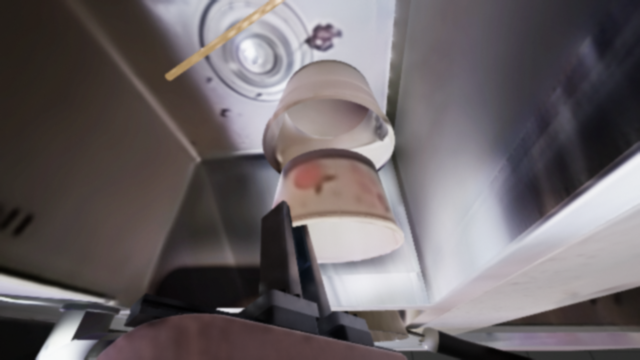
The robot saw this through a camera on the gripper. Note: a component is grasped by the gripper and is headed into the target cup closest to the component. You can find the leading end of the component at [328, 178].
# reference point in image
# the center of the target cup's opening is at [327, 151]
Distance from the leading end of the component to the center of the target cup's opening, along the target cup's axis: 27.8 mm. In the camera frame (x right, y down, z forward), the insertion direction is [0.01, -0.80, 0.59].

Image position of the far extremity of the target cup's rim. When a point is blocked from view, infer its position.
[328, 186]
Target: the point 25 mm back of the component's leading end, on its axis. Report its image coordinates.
[329, 201]
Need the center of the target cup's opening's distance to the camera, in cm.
24.4 cm
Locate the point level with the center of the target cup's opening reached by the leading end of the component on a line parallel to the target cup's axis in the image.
[328, 156]
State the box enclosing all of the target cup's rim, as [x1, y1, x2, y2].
[266, 98, 391, 186]
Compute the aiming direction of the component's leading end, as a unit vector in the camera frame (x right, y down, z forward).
[-0.02, -0.85, 0.53]
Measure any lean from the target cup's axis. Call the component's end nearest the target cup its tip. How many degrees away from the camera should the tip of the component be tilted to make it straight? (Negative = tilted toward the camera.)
5°
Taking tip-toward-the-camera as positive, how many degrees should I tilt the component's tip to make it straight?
-5 degrees
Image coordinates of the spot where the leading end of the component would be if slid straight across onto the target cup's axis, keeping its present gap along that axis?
[328, 173]
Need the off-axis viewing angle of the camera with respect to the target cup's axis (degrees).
47
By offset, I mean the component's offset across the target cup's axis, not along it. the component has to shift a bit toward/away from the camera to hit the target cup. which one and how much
toward, 8 mm
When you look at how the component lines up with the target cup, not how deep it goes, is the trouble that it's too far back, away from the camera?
Yes
